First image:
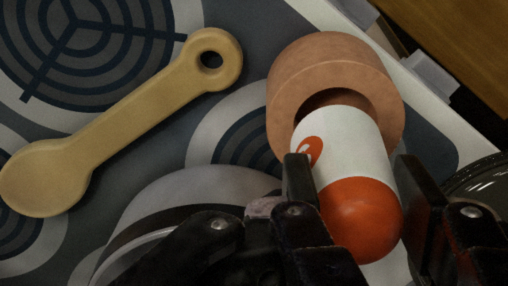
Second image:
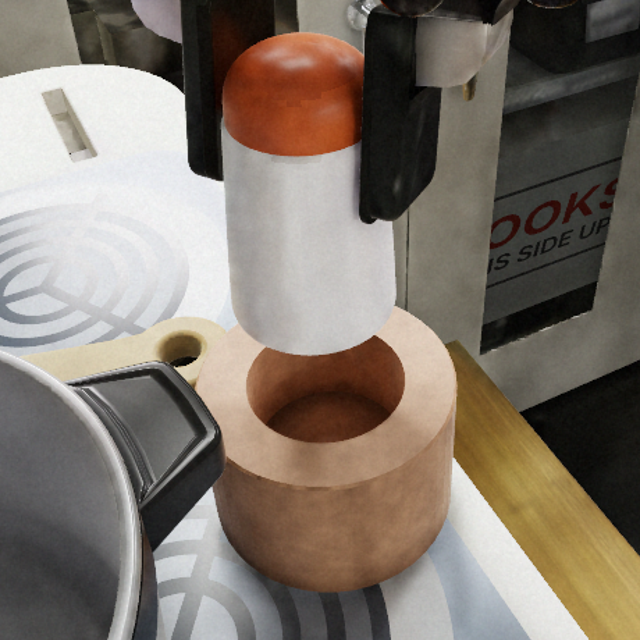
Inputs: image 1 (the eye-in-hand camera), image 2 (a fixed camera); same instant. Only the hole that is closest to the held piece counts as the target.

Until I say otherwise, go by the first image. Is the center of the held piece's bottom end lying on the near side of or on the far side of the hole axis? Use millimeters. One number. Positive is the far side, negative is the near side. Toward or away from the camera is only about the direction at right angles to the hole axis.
-3.6
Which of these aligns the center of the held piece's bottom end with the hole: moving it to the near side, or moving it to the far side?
far side
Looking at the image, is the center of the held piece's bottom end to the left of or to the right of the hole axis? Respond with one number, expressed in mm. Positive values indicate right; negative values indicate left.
-1.9
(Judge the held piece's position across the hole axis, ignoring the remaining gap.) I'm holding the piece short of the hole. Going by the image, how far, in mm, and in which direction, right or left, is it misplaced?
1.9 mm, left
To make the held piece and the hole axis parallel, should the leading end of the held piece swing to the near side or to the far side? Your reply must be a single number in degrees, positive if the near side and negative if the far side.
1
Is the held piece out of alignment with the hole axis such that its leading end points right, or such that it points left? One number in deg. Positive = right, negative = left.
-1
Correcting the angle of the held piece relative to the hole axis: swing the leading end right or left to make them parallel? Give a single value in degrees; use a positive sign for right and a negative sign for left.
1
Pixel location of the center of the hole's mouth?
[335, 126]
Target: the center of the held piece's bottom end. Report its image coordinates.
[334, 143]
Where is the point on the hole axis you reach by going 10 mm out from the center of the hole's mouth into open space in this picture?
[338, 137]
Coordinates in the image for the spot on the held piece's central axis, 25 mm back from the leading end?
[344, 178]
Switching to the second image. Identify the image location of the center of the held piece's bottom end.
[314, 302]
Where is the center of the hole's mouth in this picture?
[325, 379]
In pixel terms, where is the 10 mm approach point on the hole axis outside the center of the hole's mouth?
[323, 347]
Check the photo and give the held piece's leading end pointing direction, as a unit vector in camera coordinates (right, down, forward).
[0.02, 0.78, 0.62]
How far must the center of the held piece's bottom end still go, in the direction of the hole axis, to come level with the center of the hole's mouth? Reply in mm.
19.7 mm
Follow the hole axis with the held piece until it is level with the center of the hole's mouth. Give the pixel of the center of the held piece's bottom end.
[319, 367]
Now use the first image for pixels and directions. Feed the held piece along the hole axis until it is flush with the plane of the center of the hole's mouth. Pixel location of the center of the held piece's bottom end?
[329, 120]
